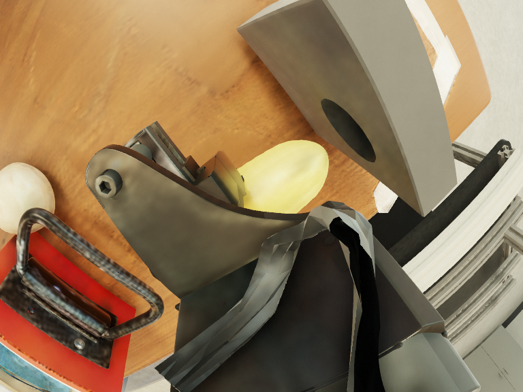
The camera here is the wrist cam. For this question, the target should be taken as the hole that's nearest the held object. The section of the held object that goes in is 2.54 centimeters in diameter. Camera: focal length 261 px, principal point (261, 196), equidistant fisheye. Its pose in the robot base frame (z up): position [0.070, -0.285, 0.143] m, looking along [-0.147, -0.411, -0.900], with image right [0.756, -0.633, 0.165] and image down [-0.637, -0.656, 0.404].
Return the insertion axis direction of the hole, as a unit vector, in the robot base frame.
[1.00, 0.00, 0.00]
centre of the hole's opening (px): (347, 130)
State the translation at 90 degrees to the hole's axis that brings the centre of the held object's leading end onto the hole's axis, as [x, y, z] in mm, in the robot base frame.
[0.0, 6.2, 13.6]
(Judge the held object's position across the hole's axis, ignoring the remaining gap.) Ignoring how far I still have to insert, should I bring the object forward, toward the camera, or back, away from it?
I should bring it forward.
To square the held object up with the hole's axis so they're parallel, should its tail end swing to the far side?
yes
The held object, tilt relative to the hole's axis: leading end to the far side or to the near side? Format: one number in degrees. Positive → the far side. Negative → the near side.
2
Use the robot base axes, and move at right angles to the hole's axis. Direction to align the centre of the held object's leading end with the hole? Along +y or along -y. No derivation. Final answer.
+y
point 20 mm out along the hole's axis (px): (307, 165)
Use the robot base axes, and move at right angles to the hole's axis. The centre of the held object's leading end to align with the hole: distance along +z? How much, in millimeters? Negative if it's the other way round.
13.6
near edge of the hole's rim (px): (357, 123)
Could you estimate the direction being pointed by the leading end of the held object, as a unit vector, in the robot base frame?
[1.00, -0.07, -0.01]
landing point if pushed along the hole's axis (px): (340, 136)
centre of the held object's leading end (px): (324, 149)
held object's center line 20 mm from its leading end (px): (286, 177)
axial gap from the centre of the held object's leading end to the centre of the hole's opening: 9.1 mm
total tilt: 4°
